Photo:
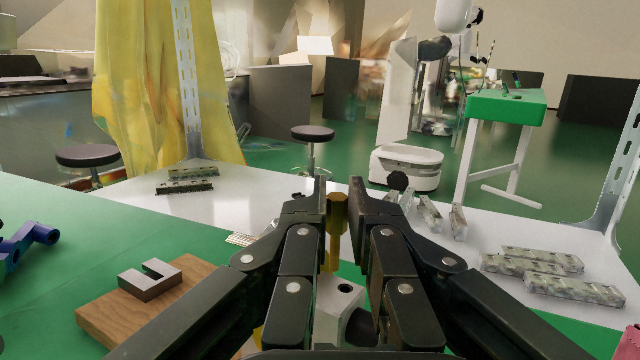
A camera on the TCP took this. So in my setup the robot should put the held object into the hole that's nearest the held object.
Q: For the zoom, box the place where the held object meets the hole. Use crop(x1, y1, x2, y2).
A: crop(270, 210, 370, 310)
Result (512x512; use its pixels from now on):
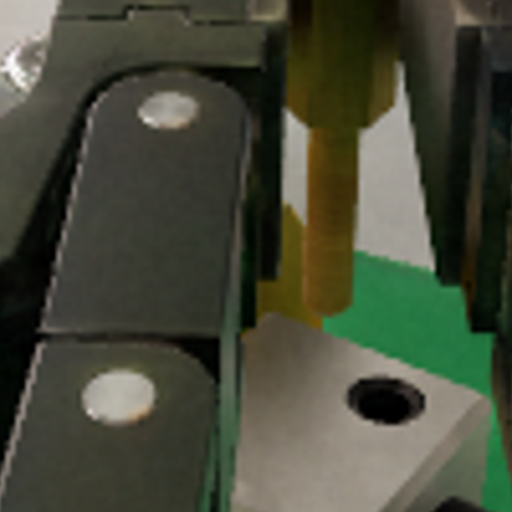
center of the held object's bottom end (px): (327, 306)
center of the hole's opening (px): (385, 399)
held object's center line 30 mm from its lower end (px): (339, 37)
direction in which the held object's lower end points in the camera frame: [-0.02, 0.92, 0.38]
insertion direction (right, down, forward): [-0.05, 0.94, 0.33]
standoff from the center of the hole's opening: 10.3 mm
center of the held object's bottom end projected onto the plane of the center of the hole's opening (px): (321, 394)
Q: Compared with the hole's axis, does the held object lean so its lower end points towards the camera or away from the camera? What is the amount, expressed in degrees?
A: away, 3.5°
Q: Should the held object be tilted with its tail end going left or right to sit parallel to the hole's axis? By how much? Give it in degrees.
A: right, 1.0°
